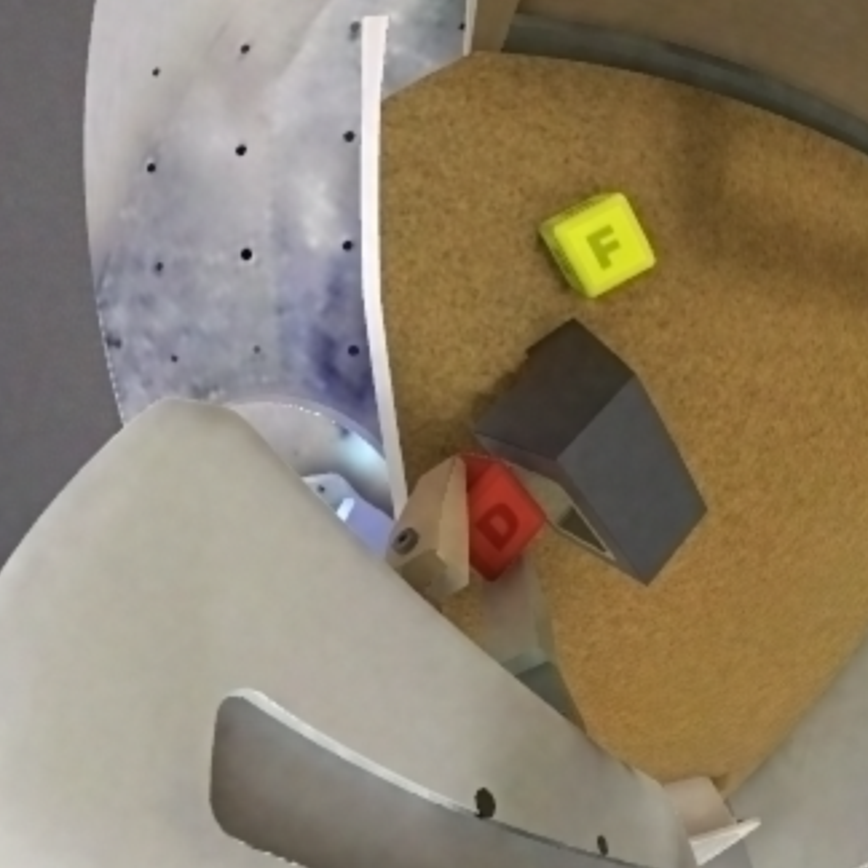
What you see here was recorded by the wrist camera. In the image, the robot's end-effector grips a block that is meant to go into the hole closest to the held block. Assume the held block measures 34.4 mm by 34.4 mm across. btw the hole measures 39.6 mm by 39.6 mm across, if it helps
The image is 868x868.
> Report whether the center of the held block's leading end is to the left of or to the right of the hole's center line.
left

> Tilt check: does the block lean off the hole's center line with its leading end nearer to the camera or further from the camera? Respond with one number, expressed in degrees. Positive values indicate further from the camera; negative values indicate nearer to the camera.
5

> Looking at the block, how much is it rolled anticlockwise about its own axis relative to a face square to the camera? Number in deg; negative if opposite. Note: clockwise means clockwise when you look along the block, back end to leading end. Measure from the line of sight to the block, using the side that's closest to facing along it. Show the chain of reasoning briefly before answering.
Across its leading end, its midline runs from x=480, y=452 to x=527, y=509
Square to the camera, that would run from x=474, y=454 to x=536, y=510
So it's rolled about 29° clockwise
Answer: -29

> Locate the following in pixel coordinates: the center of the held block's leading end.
x=505, y=482

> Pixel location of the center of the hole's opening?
x=556, y=508

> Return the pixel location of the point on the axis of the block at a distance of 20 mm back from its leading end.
x=471, y=519

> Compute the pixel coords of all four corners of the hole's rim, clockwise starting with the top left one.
x=505, y=463, x=558, y=487, x=610, y=555, x=555, y=524

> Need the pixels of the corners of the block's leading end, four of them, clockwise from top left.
x=461, y=448, x=503, y=457, x=551, y=518, x=507, y=502

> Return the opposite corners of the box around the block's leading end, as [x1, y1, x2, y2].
[461, 448, 551, 518]

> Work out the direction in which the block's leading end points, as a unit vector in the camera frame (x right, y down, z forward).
[0.66, -0.71, 0.25]

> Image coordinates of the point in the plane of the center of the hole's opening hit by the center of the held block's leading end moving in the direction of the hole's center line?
x=516, y=471
